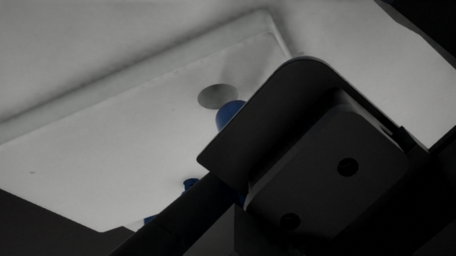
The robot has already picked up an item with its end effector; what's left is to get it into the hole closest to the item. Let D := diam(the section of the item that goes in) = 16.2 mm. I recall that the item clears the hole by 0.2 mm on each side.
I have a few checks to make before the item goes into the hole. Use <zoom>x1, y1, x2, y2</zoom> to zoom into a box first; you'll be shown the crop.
<zoom>150, 50, 280, 180</zoom>
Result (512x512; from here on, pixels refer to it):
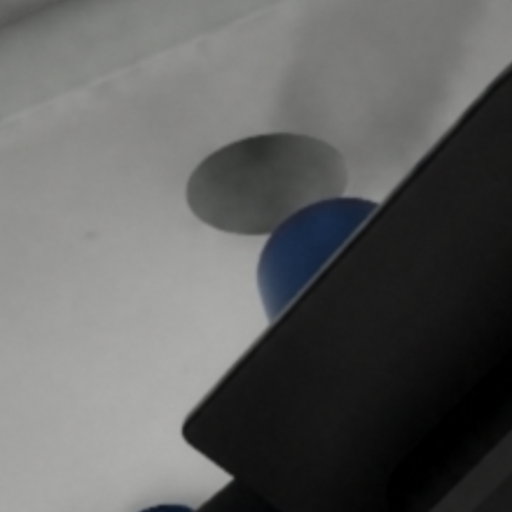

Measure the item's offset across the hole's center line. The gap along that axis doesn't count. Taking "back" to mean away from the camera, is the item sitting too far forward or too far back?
too far forward

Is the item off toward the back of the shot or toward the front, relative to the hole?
Toward the front

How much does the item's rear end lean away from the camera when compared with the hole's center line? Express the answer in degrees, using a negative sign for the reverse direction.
-24

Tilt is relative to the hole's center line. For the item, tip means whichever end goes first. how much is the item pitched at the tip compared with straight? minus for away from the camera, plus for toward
-24°

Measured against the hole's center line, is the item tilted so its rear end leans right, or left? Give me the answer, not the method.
Right

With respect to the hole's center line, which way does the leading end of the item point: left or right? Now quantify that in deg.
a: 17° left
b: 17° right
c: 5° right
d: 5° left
d

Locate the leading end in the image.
(336, 267)

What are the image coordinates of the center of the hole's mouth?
(268, 186)

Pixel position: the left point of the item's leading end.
(256, 286)

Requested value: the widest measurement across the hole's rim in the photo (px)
164 px

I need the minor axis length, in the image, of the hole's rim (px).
97 px

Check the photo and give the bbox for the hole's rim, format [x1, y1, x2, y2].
[188, 135, 349, 234]

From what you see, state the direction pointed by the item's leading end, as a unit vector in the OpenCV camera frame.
[-0.19, -0.51, 0.84]

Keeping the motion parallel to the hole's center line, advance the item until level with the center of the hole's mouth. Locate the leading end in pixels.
(316, 167)

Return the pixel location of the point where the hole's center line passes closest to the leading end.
(286, 286)
